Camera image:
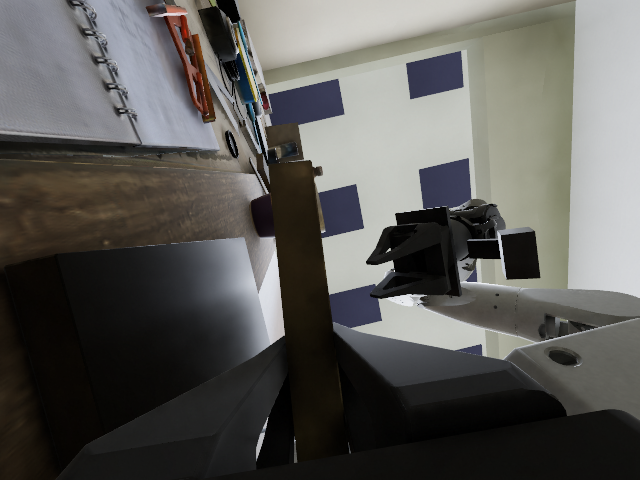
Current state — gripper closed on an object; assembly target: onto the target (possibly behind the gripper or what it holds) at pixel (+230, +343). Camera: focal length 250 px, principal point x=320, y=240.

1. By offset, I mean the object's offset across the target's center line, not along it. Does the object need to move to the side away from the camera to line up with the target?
No
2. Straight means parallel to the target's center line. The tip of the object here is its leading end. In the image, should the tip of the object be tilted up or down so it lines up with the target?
down
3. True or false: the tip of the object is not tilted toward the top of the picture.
False
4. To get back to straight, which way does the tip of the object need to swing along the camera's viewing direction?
Away from the camera
